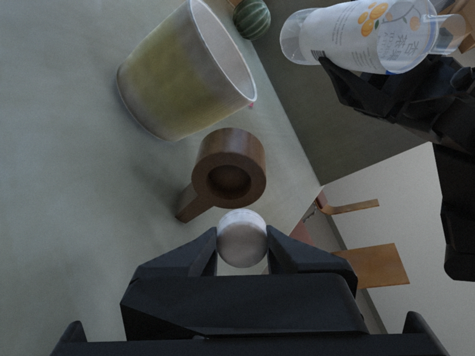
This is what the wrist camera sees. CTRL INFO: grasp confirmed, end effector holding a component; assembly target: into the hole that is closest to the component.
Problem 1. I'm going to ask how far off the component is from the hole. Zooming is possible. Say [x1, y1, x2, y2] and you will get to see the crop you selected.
[190, 150, 340, 300]
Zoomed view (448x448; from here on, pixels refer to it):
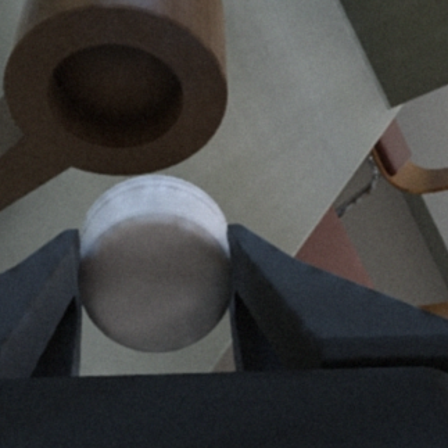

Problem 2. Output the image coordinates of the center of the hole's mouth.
(114, 98)

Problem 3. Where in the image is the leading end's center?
(154, 246)

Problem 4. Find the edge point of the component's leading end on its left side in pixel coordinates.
(79, 240)

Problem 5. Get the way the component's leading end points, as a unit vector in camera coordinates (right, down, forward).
[0.00, -0.24, 0.97]

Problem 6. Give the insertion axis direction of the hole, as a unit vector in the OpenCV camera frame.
[0.05, -0.64, 0.77]

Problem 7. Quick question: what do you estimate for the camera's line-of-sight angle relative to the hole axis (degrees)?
41°

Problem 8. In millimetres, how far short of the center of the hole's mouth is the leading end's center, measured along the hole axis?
37 mm

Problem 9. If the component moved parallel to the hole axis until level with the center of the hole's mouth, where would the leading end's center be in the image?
(160, 124)

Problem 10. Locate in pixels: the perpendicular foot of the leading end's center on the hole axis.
(101, 218)

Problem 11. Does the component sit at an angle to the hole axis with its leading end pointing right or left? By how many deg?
Left, 1°

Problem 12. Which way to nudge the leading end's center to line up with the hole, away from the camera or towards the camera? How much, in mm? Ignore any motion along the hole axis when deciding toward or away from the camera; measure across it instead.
Towards, 7 mm

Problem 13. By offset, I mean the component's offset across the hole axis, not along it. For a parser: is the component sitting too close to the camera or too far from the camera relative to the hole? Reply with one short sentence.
It is too far from the camera.

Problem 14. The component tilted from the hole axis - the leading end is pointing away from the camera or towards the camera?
Away

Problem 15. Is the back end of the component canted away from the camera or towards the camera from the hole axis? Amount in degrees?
Towards, 26°

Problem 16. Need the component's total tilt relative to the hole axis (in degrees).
26°
